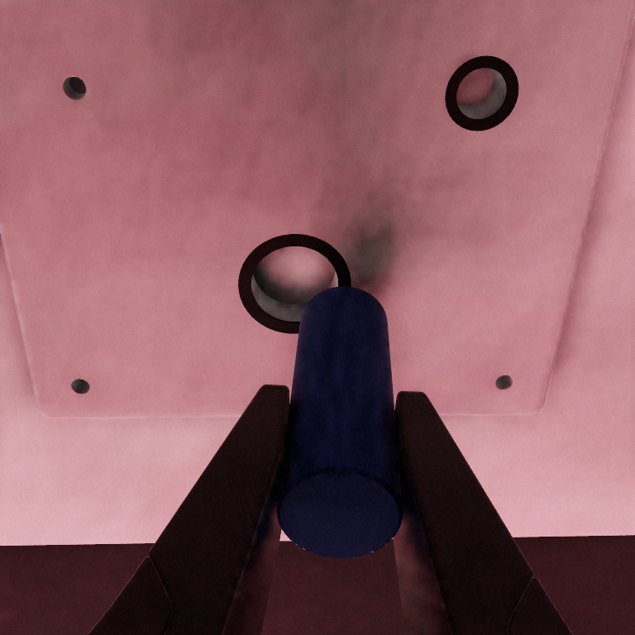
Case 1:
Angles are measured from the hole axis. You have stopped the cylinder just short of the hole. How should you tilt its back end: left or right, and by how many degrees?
Right, 5°
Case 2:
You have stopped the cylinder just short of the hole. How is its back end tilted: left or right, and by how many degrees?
Left, 5°
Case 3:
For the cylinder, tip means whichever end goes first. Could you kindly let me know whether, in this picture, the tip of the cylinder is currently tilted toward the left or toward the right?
The tip is tilted toward the right.
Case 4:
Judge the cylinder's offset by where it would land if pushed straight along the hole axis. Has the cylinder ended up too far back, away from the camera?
Yes
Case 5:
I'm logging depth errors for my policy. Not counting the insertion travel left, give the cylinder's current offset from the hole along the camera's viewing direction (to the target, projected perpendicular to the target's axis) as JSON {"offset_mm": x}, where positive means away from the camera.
{"offset_mm": 4.0}
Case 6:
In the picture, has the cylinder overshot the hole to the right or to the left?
It has overshot to the right.
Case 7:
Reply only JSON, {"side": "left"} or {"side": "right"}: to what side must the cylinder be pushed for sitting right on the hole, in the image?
{"side": "left"}
